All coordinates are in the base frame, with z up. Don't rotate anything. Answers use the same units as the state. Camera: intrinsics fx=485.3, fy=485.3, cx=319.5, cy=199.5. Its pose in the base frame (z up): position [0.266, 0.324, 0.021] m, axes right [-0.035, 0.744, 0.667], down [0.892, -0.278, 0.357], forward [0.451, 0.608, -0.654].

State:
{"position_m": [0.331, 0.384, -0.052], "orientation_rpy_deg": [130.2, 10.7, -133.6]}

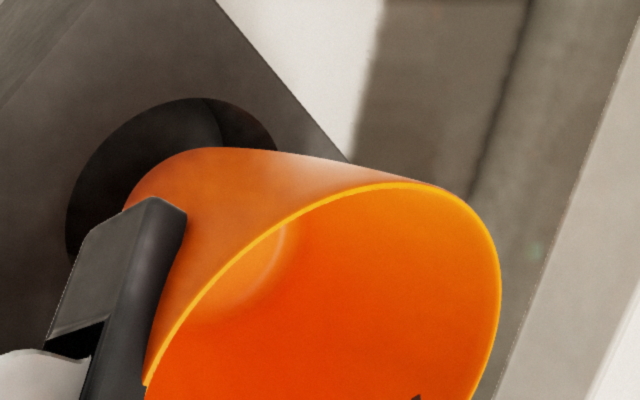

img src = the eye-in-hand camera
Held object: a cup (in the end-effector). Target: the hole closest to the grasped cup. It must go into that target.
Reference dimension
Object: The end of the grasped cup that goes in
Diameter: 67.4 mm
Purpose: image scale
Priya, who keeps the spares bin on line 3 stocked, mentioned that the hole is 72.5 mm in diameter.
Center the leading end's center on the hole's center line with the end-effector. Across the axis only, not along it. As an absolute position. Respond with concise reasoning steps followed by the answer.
Now at [0.331, 0.384, -0.052]
Move by [-0.003, -0.002, 0.000]
x: 0.331 - 0.003 = 0.328
y: 0.384 - 0.002 = 0.382
z: -0.052 + 0.000 = -0.052
Answer: [0.328, 0.382, -0.052]
